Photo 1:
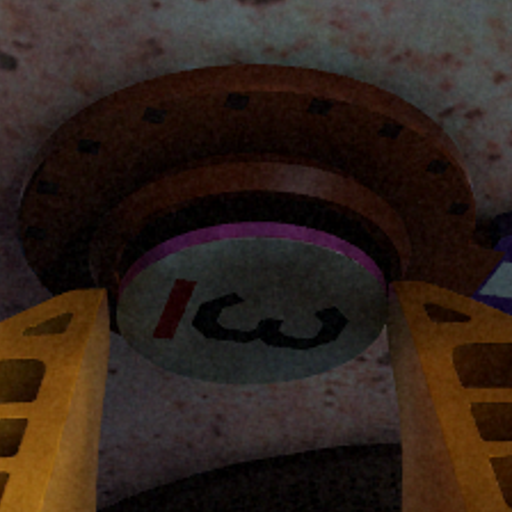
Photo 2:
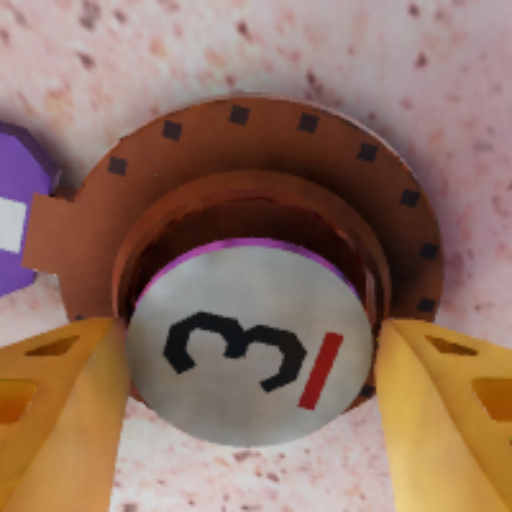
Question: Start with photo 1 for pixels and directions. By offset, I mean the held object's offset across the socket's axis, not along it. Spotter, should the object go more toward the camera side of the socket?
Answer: No
